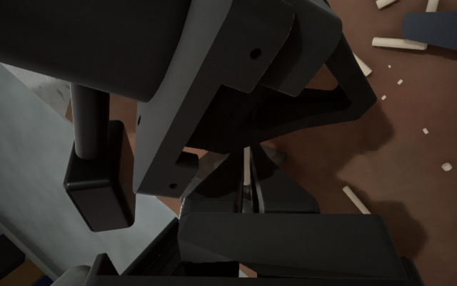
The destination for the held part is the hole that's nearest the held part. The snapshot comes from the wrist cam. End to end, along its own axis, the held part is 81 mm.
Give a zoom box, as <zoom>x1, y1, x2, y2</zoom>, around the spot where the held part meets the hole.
<zoom>190, 120, 290, 220</zoom>
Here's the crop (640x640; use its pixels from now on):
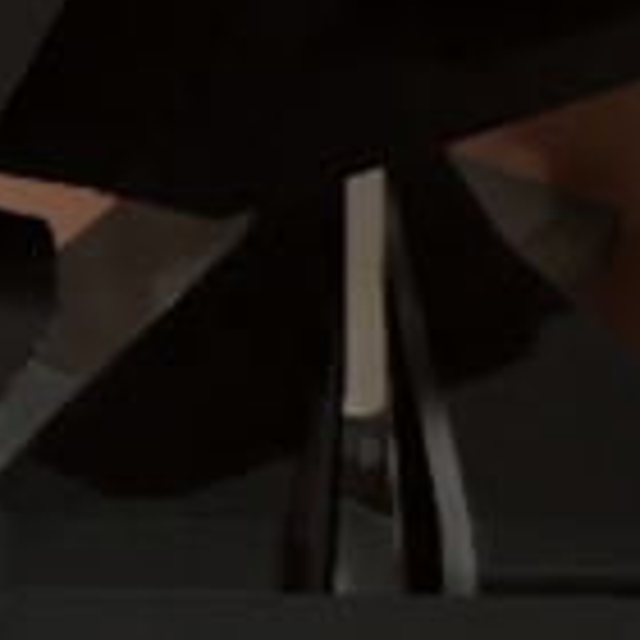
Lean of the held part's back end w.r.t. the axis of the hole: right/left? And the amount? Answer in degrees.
8° left
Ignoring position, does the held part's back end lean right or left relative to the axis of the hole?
Left
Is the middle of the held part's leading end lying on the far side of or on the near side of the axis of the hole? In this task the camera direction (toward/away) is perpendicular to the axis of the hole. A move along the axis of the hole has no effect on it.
Far side
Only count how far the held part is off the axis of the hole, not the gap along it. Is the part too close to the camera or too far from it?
Too far
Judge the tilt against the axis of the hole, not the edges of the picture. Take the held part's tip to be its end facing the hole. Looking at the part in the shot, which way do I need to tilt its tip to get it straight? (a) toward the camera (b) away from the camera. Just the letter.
a
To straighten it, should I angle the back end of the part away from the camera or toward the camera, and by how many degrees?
Away from the camera, 3 degrees
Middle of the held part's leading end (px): (358, 405)
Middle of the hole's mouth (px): (349, 450)
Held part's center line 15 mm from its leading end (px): (360, 283)
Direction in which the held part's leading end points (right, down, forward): [0.02, 0.85, 0.53]
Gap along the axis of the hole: 2.5 mm
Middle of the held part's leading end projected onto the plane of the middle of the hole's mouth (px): (355, 424)
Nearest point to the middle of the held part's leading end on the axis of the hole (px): (353, 429)
